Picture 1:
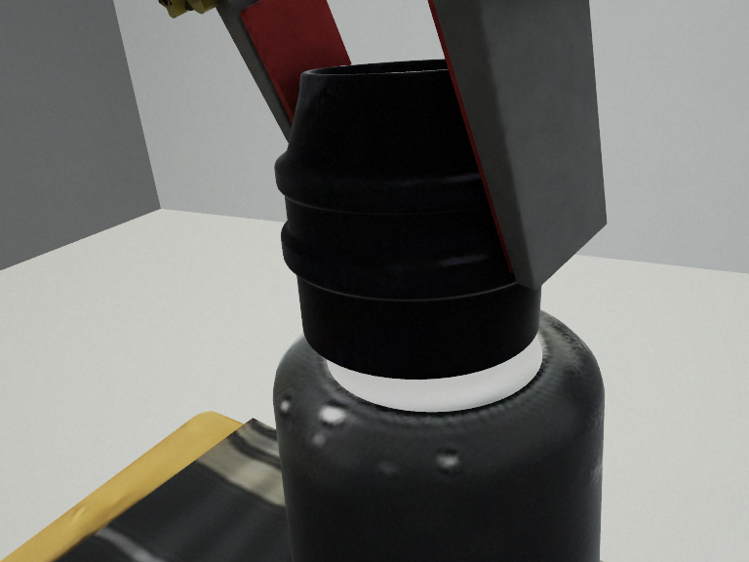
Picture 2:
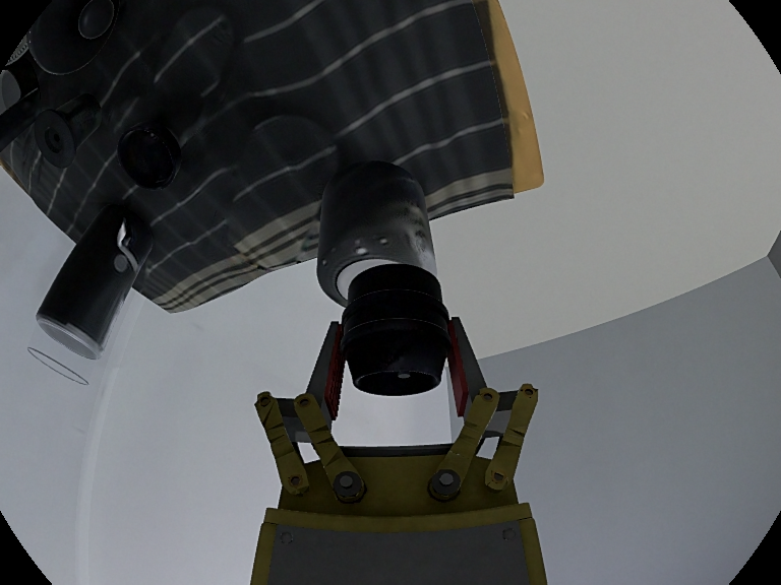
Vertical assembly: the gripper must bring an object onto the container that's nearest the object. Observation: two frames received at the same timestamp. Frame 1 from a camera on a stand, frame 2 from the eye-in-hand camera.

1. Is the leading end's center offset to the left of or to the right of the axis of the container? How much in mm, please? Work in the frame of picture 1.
Left, 2.6 mm

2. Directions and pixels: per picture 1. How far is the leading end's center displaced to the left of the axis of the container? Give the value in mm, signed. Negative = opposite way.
+2.6

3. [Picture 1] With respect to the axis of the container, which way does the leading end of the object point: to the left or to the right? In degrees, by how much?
Left, 1°

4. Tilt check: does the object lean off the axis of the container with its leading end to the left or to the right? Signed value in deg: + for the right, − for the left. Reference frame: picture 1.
-1

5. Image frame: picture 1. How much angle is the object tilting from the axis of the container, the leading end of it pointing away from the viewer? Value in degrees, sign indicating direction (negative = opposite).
-1

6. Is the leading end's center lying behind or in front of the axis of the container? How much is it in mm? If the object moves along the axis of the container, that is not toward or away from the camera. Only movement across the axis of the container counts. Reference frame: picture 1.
Behind, 12.0 mm

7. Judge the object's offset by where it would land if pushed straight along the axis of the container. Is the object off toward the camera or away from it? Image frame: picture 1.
away

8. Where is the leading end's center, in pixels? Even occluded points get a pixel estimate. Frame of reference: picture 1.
[419, 317]

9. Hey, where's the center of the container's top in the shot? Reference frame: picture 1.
[430, 345]

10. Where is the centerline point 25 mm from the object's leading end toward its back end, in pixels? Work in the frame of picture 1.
[416, 224]

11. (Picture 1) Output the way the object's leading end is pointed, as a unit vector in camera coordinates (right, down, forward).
[0.06, 0.92, 0.39]

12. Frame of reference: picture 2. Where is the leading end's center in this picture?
[394, 292]

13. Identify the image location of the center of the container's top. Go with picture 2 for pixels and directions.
[376, 286]

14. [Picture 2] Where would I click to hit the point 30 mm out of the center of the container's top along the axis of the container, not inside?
[375, 328]

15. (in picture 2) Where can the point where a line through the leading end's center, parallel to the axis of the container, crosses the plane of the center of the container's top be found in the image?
[394, 291]

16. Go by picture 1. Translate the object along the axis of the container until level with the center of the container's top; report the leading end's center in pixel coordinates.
[419, 321]

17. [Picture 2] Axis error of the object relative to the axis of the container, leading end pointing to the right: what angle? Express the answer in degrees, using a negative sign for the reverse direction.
-1
